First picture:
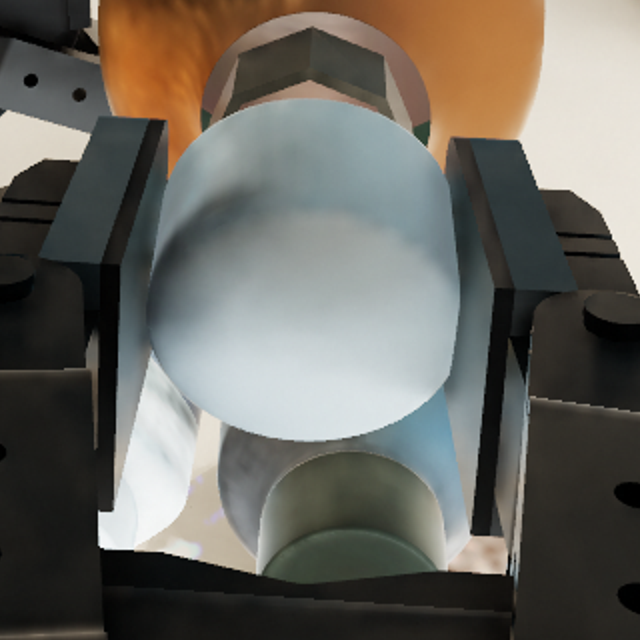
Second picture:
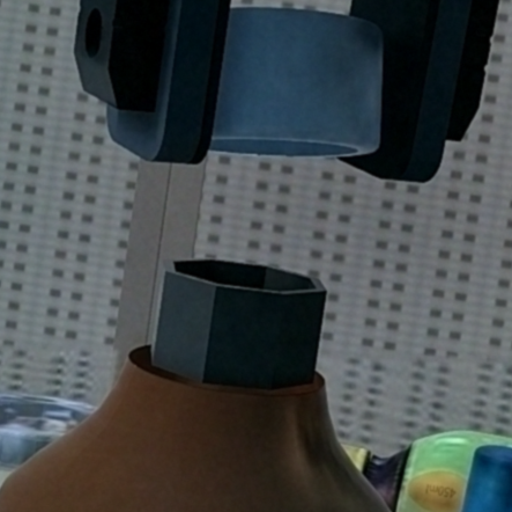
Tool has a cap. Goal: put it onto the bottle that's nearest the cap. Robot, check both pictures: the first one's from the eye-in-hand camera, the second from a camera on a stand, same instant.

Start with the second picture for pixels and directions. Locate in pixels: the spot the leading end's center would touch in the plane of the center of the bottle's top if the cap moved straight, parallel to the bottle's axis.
[253, 279]
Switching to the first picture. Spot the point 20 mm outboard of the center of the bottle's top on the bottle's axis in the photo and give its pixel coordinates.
[304, 251]
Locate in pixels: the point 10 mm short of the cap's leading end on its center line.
[306, 280]
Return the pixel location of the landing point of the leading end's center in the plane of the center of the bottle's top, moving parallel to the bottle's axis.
[311, 139]
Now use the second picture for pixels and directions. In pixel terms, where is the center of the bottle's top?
[244, 274]
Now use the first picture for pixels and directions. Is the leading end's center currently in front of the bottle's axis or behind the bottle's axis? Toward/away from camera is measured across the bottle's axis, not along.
in front
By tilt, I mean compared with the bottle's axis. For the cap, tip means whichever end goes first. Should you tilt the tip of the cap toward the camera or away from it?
away
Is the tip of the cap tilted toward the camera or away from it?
toward
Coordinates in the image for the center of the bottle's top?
[308, 168]
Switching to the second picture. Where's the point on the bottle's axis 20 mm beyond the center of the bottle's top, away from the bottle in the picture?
[264, 134]
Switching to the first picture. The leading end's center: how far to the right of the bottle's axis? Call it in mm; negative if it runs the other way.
0
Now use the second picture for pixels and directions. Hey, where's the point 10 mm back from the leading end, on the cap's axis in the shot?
[275, 75]
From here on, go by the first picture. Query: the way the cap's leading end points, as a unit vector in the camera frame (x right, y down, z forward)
[0.04, -0.50, 0.86]
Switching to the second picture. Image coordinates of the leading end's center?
[272, 147]
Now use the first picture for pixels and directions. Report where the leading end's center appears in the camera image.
[308, 214]
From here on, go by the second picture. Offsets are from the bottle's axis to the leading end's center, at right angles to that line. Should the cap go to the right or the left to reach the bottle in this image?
The left
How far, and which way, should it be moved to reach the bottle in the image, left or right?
1 mm left
